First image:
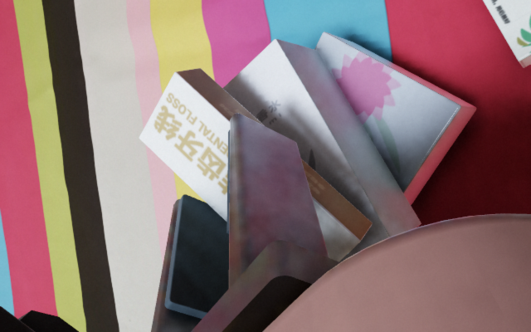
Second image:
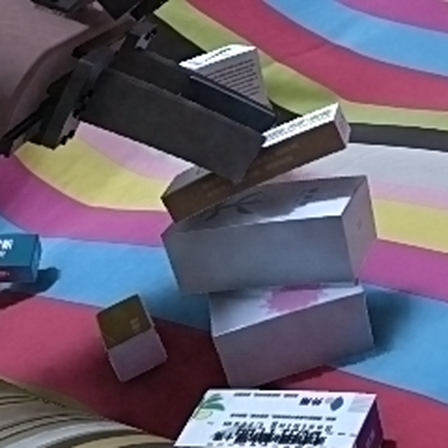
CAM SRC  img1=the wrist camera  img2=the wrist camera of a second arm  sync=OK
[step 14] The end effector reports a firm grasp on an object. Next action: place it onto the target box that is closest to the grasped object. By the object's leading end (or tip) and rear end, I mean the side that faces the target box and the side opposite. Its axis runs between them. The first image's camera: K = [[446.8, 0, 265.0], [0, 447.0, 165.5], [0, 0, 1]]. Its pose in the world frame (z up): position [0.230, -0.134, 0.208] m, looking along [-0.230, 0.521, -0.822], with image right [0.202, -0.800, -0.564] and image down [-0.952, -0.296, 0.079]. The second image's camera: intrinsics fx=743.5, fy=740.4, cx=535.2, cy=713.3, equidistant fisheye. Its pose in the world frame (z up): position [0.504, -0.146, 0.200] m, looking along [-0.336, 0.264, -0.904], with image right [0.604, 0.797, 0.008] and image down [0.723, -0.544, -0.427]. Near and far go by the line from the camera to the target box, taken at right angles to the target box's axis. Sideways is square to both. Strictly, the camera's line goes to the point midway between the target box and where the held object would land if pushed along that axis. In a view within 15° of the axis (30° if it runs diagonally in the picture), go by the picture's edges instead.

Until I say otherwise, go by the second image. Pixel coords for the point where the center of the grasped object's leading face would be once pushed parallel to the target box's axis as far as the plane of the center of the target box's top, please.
(267, 196)
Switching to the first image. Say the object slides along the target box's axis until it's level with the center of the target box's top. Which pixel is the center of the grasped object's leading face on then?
(277, 169)
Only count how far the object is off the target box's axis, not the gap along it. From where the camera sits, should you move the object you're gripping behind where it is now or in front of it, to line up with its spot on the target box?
In front
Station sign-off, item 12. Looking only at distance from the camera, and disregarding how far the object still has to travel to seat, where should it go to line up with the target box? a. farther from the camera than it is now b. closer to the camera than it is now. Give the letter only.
b
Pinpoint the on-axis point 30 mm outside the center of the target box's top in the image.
(237, 171)
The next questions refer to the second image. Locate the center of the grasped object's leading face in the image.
(262, 174)
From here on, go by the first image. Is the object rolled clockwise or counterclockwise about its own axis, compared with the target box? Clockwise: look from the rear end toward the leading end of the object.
counterclockwise
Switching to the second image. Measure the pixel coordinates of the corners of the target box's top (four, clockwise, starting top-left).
(197, 193), (367, 174), (340, 214), (158, 236)
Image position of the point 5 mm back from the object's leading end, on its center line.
(257, 165)
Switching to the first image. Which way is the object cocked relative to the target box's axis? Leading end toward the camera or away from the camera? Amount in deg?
away, 6 degrees
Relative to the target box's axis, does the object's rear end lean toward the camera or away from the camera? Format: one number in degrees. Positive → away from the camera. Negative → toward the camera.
-6
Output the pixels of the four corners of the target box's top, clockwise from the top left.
(204, 102), (276, 36), (395, 242), (299, 289)
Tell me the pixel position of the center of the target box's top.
(288, 163)
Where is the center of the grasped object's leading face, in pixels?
(259, 172)
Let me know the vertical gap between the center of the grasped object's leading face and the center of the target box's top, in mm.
11.5 mm
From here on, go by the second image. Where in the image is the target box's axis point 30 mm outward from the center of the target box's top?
(248, 142)
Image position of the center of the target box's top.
(262, 201)
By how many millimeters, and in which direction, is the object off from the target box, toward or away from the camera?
4.4 mm away from the camera
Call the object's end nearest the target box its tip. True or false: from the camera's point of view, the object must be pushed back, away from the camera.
False
